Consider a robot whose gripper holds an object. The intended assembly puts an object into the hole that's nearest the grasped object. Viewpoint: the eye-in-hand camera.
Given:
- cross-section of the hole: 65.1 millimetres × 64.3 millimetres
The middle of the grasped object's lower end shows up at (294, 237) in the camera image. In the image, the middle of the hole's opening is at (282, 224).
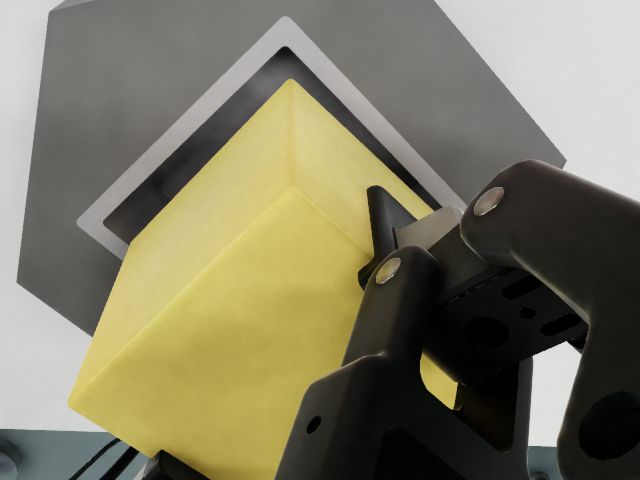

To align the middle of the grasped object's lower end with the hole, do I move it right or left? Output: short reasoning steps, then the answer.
Leading end at (294, 237), hole at (282, 224)
Gap along the axis ≈ 0.6 mm
Pushed straight in, it lands at (294, 236)
Its miss has a component of 12.0 px right
Scale that way ≈ 3.92 px/mm
Offset = 12.0 / 3.92 = 3.1 mm
Answer: left

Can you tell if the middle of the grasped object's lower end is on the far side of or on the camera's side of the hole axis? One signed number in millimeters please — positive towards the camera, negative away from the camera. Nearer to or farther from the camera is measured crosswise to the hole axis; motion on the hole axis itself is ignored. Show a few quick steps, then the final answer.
Leading end at (294, 237), hole at (282, 224)
Gap along the axis ≈ 0.6 mm
Pushed straight in, it lands at (294, 236)
Its miss has a component of 11.6 px away from the camera
Scale that way ≈ 3.45 px/mm
Offset = 11.6 / 3.45 = 3.4 mm
Answer: -3.4

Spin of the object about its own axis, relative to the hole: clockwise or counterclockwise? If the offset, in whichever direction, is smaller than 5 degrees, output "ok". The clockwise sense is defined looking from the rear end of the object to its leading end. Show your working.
Across its leading end, its midline runs from (205, 163) to (373, 303)
Matched to the hole, that would run from (208, 160) to (370, 306)
So it's rolled about 2° counterclockwise
Answer: ok

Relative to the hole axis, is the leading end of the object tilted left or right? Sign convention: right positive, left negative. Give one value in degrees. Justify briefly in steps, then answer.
Leading end at (294, 237)
50 mm back along its center line: (296, 358)
If it were straight, that would be at (294, 360)
The difference has a component of 1.8 px right
At about 5.12 px/mm, that's 1.8 / 5.12 = 0.4 mm
Its rear end leans asin(0.4 / 50) = 0° that way
Answer: 0

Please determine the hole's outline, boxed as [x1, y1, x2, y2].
[100, 43, 460, 366]

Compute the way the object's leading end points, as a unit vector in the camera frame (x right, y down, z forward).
[-0.04, -0.48, 0.88]

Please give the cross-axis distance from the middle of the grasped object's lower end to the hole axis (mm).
4.5
